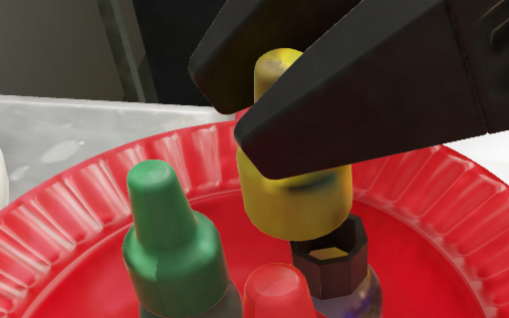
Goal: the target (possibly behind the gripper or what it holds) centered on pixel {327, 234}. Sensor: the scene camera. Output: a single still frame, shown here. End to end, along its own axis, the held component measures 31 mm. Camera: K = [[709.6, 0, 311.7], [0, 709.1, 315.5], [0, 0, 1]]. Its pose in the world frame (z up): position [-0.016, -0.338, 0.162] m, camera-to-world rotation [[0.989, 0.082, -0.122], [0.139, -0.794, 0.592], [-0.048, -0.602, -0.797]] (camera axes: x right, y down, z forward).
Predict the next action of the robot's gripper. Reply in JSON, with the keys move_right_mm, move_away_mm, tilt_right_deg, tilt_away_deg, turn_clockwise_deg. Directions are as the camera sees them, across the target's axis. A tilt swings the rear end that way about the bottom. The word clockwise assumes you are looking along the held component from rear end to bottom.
{"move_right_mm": 5.2, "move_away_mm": 1.6, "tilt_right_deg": 0, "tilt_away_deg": 0, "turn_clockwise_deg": 0}
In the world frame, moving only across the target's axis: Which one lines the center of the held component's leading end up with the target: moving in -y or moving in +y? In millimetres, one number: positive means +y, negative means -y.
2.5
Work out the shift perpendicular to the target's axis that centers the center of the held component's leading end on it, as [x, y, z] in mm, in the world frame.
[4.8, 2.5, 0.0]
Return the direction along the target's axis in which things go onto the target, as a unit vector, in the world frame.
[0.00, 0.00, -1.00]
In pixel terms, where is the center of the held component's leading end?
(298, 202)
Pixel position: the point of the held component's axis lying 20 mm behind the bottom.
(290, 116)
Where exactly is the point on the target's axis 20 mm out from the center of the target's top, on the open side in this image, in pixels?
(323, 158)
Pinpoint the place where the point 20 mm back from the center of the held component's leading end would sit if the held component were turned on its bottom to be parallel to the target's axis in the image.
(290, 115)
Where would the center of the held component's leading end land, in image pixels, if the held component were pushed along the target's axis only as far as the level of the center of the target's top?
(301, 242)
